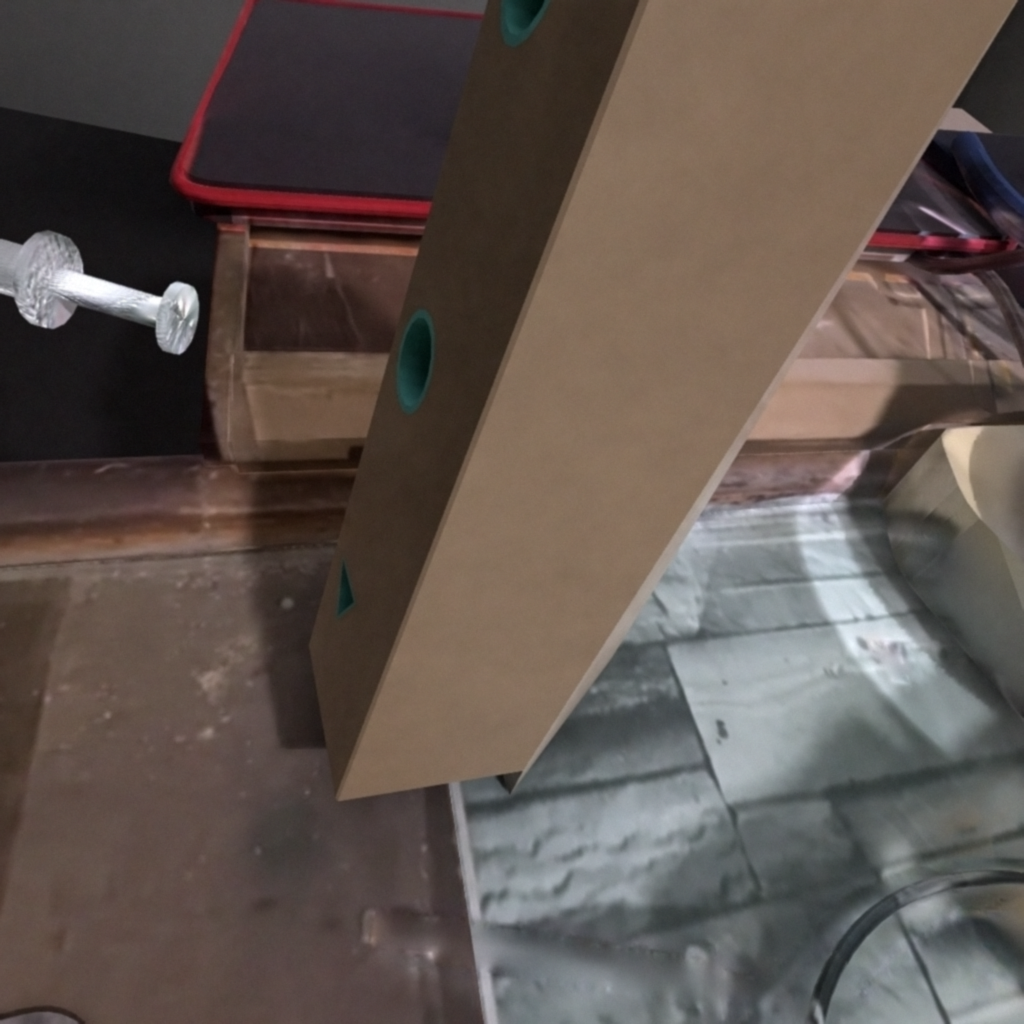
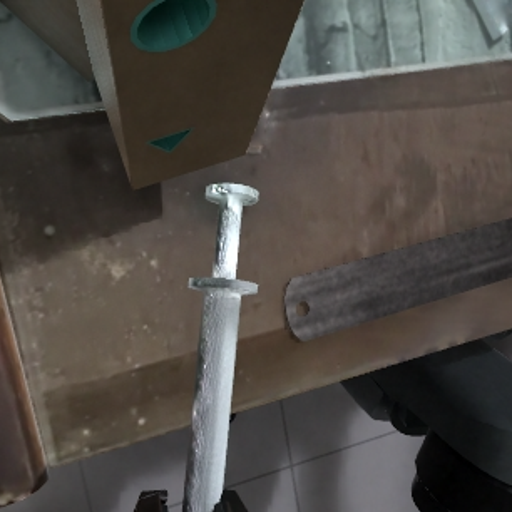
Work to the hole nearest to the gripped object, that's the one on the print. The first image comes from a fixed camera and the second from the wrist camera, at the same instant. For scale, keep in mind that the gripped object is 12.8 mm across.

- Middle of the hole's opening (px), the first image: (414,362)
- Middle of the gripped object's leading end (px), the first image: (183,320)
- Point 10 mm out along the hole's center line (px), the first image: (355,351)
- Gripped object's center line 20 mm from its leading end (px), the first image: (35,276)
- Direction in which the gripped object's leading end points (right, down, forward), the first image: [0.96, 0.26, 0.14]
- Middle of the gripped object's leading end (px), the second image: (231,191)
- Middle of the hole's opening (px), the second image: (173,22)
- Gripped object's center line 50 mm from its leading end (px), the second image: (205,457)
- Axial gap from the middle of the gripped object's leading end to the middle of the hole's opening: 34.8 mm
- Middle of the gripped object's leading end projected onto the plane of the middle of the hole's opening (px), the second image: (173,23)
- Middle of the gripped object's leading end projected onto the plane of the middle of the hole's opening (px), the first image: (414,362)

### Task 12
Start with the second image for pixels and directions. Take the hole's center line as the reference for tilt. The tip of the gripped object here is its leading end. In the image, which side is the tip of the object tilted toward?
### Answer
Right

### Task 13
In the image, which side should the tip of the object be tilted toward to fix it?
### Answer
Left

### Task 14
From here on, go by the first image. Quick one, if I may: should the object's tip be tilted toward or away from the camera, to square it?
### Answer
Away

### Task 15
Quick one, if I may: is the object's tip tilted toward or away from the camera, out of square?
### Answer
Toward
